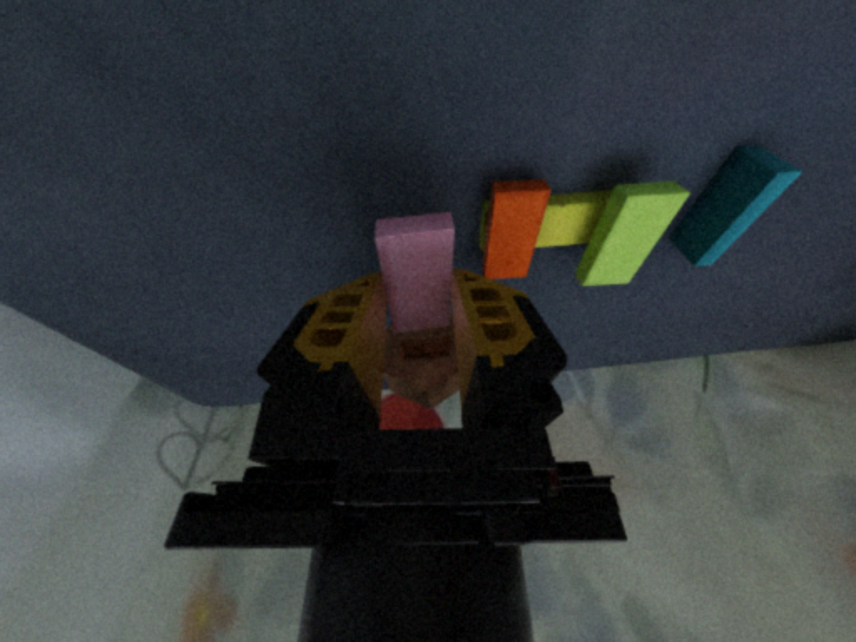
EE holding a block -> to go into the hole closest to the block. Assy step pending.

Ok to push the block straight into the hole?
No. Twist the block 5° clockwise, as seen from its back end. Then push it straight in.
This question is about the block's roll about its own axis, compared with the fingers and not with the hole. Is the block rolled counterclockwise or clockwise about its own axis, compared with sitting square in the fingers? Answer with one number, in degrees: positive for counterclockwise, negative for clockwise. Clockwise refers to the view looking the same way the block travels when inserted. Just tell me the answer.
8
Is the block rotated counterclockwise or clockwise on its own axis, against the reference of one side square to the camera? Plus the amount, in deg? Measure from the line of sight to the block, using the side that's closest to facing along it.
counterclockwise, 4°
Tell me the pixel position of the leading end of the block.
(421, 321)
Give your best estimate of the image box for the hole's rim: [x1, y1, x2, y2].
[399, 336, 452, 359]
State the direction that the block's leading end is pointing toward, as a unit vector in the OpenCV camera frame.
[0.03, 0.61, 0.79]
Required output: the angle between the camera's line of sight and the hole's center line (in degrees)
32°
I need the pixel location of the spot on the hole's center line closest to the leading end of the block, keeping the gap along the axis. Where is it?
(422, 322)
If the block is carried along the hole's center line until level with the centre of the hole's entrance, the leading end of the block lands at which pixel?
(424, 347)
